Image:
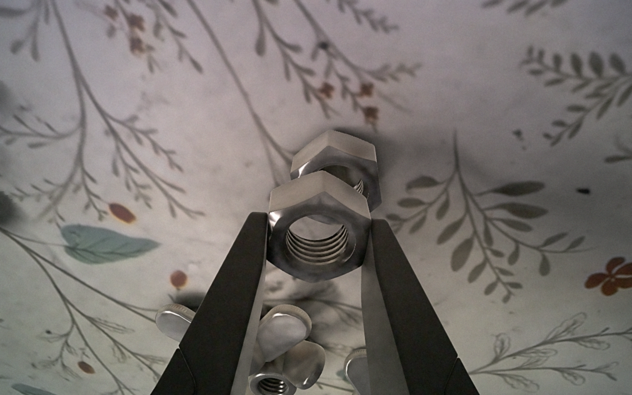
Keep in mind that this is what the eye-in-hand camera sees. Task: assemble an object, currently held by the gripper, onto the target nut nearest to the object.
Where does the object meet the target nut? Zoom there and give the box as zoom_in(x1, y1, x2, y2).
zoom_in(230, 110, 440, 320)
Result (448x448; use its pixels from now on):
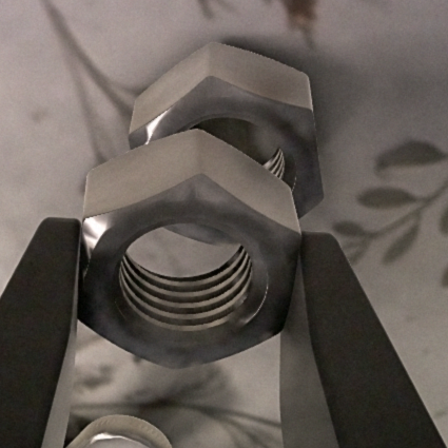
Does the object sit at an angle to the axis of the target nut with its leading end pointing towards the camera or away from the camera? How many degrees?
2° away
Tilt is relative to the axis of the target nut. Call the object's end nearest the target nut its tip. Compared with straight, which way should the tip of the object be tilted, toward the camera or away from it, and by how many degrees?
Toward the camera, 2°
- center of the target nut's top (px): (226, 173)
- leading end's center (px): (183, 221)
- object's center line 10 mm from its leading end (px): (186, 273)
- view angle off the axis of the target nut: 32°
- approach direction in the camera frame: [0.05, -0.55, 0.84]
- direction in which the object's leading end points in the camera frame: [-0.03, -0.53, 0.85]
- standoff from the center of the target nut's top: 10.1 mm
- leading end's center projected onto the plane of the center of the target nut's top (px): (187, 175)
